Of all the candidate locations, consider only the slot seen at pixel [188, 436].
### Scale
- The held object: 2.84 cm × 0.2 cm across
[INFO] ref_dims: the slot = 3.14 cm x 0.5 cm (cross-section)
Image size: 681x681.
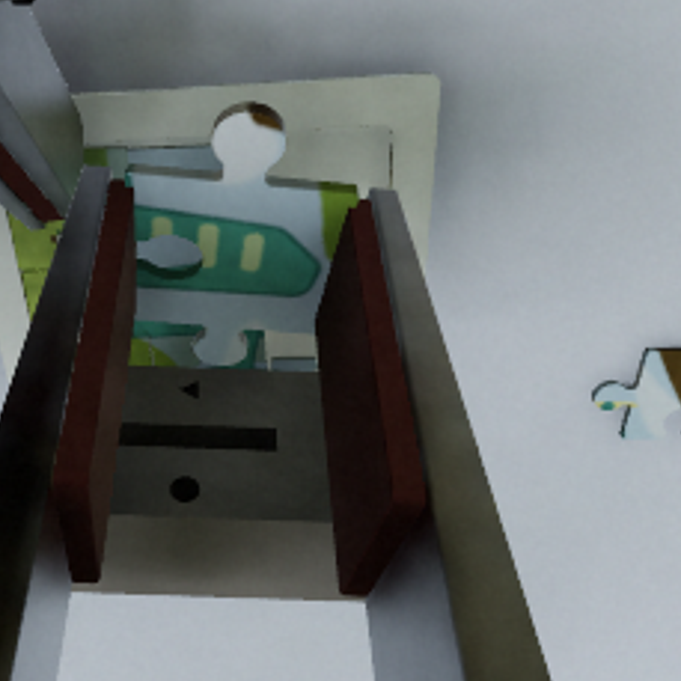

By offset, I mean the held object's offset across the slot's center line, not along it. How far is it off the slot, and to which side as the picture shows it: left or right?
4.9 mm to the right

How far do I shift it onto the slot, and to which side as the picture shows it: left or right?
4.9 mm to the left

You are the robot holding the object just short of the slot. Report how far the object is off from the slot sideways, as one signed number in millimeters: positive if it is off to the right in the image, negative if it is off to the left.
+4.9 mm

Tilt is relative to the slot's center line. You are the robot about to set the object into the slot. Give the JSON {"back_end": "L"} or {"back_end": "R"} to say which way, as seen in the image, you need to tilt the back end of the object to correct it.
{"back_end": "L"}

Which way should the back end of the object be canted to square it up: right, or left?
It should be canted left.

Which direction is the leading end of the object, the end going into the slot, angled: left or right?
left

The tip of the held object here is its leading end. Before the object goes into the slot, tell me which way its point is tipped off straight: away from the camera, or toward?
Away

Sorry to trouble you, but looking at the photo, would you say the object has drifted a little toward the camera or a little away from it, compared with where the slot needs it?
away

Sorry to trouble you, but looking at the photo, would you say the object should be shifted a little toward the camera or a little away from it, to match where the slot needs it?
toward

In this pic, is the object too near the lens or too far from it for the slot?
Too far
